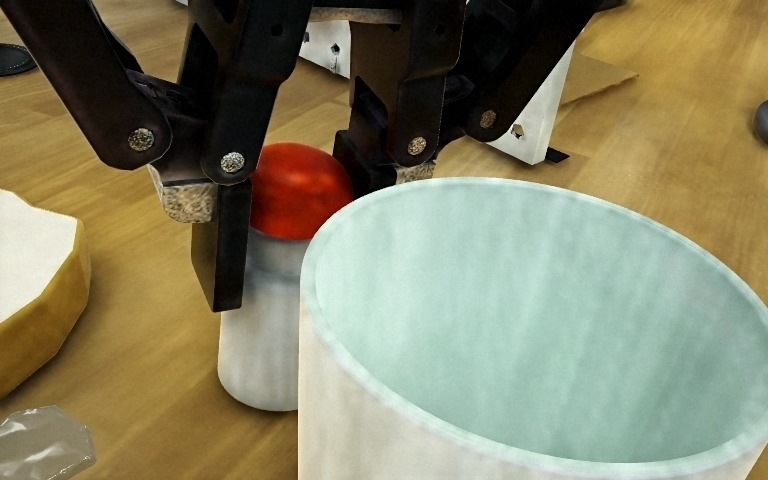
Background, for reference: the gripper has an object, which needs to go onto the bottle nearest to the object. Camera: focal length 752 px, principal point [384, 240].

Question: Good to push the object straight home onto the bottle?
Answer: Not yet. Swing the object's upper end 4.6° left and 7.5° away from the camera, pivoting on its bottom. Shift the object 1 mm left and 2 mm away from the camera. Then slide it straight on.
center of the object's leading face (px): [291, 202]
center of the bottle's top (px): [287, 218]
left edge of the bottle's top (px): [243, 215]
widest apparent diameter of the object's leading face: 122 px
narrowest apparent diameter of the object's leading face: 72 px
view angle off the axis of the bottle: 59.6°
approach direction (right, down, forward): [-0.12, 0.85, 0.52]
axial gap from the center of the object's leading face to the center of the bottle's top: 6 mm
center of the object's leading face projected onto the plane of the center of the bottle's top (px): [290, 223]
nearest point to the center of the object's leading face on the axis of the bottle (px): [289, 197]
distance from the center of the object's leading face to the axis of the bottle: 2 mm
